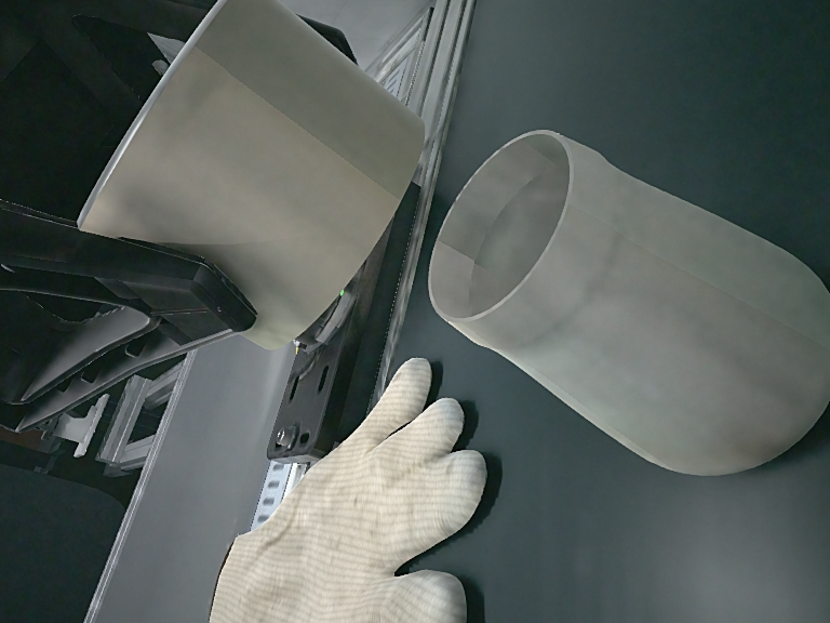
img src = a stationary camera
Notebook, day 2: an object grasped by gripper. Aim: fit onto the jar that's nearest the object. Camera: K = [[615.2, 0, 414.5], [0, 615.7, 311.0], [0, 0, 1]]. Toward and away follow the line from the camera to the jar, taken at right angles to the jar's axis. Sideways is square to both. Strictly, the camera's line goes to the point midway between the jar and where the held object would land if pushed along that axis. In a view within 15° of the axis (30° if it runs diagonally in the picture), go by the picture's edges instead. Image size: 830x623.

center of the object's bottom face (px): [336, 230]
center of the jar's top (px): [492, 225]
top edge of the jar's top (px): [547, 128]
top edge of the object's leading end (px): [414, 115]
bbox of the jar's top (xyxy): [428, 129, 575, 324]
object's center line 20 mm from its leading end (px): [240, 164]
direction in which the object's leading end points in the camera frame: [0.76, 0.50, 0.40]
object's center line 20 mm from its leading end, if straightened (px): [233, 176]
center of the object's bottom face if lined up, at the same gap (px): [364, 147]
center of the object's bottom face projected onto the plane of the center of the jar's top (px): [473, 301]
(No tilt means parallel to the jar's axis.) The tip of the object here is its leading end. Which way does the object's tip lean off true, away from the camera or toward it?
Toward
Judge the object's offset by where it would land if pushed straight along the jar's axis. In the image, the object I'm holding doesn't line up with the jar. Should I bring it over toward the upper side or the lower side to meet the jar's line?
upper
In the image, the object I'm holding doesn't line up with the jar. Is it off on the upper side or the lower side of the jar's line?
lower
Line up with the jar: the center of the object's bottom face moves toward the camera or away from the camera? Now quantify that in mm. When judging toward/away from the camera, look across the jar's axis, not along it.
9 mm away
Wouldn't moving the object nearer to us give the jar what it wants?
No
